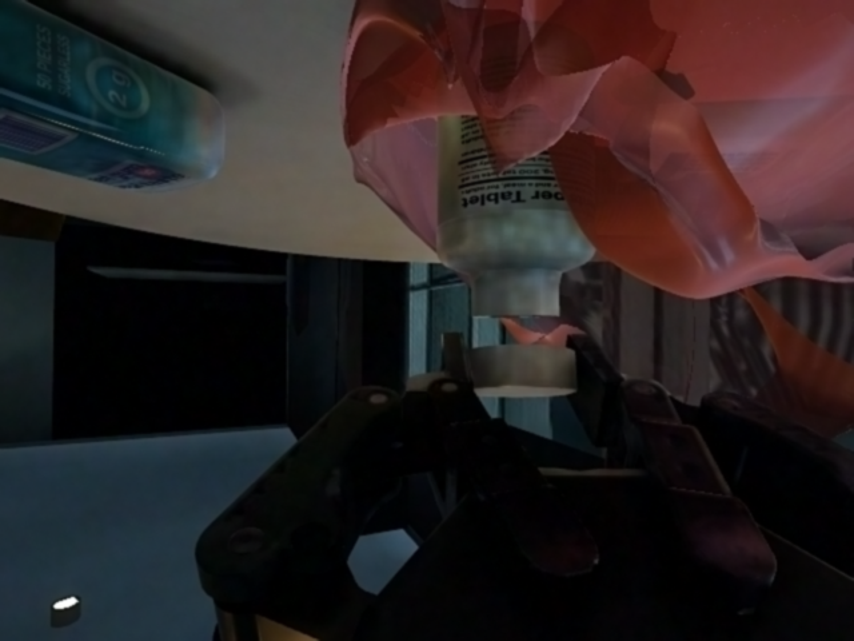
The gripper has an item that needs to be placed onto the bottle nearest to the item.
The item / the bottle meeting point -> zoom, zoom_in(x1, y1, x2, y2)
zoom_in(420, 270, 590, 440)
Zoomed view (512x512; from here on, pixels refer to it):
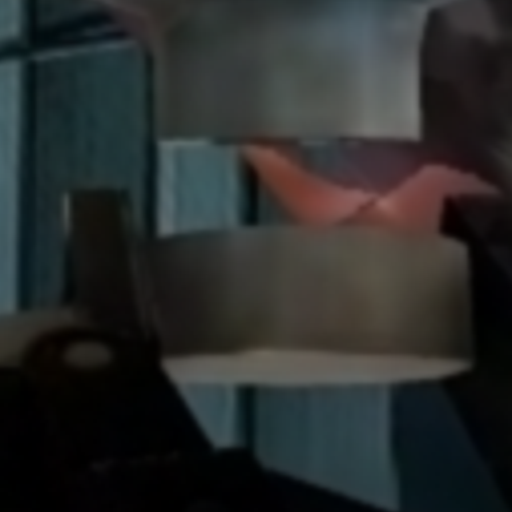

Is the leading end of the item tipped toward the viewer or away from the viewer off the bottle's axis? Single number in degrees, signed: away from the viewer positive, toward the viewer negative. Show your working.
If it were straight, the item would be seen about 93° from end-on
It's seen about 81° from end-on
Its rear end leans 93 - 81 = 12° toward the viewer, so its leading end points away from the viewer
Answer: 12

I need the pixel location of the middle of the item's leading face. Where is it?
(287, 256)

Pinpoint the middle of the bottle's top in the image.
(285, 141)

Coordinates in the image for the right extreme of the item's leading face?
(467, 253)

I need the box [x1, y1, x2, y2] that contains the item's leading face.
[114, 224, 468, 282]

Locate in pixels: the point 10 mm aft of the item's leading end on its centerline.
(290, 345)

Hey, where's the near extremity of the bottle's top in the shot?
(285, 138)

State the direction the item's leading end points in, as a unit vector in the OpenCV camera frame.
[0.01, -0.97, 0.23]

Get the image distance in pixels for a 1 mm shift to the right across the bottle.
8.6

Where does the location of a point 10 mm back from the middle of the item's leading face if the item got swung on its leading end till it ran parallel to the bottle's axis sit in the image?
(288, 345)

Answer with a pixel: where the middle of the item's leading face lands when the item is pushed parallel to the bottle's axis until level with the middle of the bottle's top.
(287, 140)
